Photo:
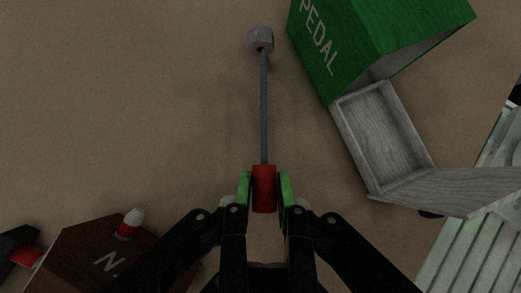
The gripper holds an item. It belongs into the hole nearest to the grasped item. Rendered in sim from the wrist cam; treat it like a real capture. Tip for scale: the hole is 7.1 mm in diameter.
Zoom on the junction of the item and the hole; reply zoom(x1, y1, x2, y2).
zoom(210, 10, 310, 110)
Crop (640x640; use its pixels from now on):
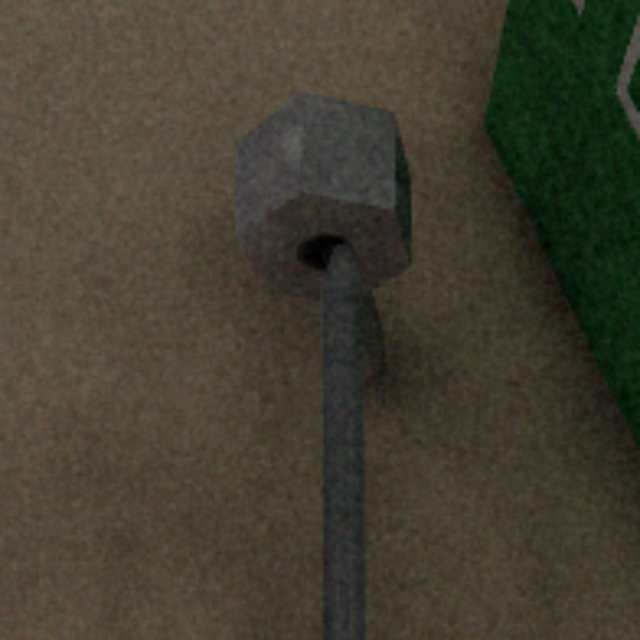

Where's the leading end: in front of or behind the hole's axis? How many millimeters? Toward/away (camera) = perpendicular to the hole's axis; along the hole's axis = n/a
5 mm in front

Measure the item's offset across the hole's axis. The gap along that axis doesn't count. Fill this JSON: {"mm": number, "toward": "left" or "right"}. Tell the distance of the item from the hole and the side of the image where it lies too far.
{"mm": 2, "toward": "right"}

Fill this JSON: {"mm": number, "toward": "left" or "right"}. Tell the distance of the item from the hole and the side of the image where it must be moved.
{"mm": 2, "toward": "left"}

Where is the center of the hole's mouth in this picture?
(325, 252)

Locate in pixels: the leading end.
(341, 247)

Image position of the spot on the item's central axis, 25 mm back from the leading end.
(342, 410)

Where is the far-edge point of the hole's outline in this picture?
(326, 267)

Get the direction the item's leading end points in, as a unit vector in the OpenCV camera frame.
[0.00, -0.99, 0.15]

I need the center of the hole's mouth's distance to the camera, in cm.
20.3 cm

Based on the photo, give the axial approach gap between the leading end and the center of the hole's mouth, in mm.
3

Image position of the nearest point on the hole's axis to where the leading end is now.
(325, 271)

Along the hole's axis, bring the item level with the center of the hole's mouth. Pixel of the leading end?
(341, 228)

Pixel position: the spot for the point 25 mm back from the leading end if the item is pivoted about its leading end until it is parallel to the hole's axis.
(343, 411)
